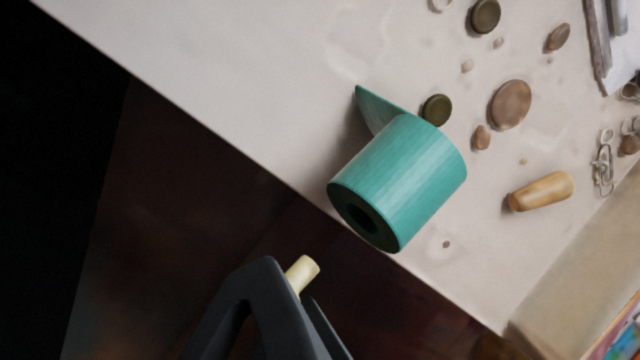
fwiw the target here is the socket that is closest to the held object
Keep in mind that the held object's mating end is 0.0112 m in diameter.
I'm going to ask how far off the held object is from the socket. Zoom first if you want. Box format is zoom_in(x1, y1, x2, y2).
zoom_in(270, 160, 400, 290)
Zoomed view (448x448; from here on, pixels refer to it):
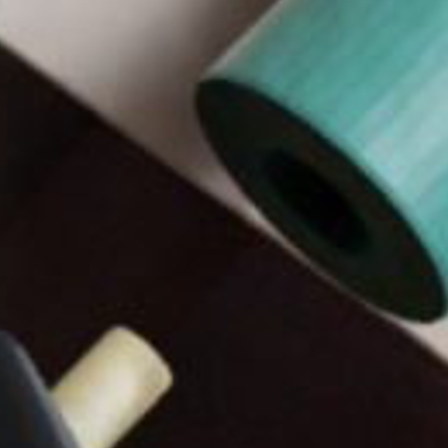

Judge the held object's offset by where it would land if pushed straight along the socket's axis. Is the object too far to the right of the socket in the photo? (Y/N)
N

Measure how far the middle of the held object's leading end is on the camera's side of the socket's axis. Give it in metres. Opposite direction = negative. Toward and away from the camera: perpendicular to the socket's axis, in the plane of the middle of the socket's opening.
-0.0040

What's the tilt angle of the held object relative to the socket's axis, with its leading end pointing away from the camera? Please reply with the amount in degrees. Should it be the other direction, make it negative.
1

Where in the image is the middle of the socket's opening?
(316, 203)

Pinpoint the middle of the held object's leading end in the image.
(145, 351)

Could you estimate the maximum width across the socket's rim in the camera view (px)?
150 px

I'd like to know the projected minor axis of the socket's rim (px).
46 px

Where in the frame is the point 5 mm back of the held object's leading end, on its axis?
(103, 395)

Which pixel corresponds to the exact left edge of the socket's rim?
(263, 151)

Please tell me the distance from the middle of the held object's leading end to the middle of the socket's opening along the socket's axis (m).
0.0179 m

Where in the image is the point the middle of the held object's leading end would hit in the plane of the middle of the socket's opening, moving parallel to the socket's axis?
(293, 200)
